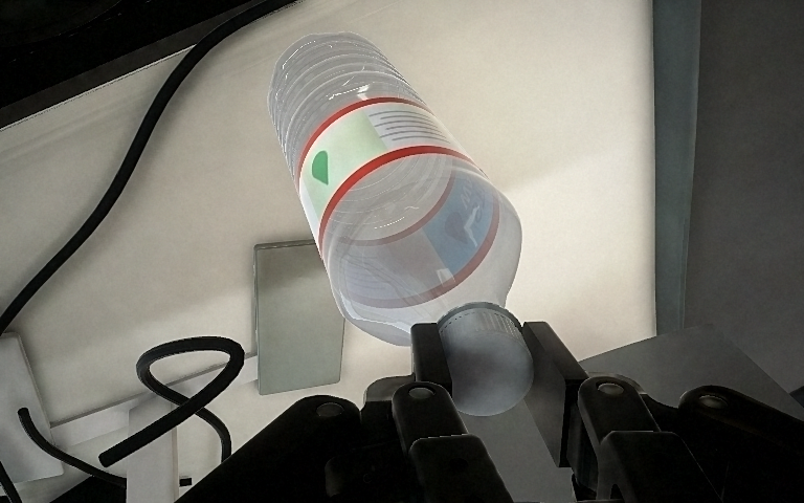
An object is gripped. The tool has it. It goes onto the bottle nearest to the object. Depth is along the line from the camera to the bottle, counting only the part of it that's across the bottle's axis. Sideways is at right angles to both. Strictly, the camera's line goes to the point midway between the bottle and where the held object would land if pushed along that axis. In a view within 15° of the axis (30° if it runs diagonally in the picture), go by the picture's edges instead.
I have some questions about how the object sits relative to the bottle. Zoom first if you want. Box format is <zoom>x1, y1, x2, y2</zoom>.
<zoom>420, 270, 570, 420</zoom>
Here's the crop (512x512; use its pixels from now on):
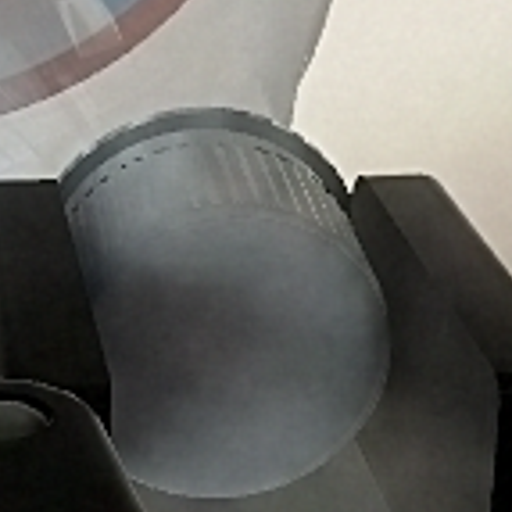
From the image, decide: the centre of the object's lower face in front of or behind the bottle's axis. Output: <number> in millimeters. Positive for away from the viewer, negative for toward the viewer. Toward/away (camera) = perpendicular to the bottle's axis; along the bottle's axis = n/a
-0.1
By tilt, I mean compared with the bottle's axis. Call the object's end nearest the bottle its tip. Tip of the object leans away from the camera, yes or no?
Yes
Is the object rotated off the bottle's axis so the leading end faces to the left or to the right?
right
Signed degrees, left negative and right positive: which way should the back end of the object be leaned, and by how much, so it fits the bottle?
+6°
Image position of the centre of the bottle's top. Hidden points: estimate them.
(164, 208)
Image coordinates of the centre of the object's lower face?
(193, 254)
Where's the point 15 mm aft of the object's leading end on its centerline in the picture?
(224, 353)
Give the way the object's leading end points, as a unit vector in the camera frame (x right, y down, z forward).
[-0.04, -0.36, 0.93]
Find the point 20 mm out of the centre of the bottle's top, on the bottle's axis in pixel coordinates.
(266, 385)
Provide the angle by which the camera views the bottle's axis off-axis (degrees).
51°
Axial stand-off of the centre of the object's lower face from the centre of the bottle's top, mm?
5.7 mm
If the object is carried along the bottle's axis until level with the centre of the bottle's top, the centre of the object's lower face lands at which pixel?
(165, 207)
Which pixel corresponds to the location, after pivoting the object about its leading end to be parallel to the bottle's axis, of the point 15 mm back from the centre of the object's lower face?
(271, 390)
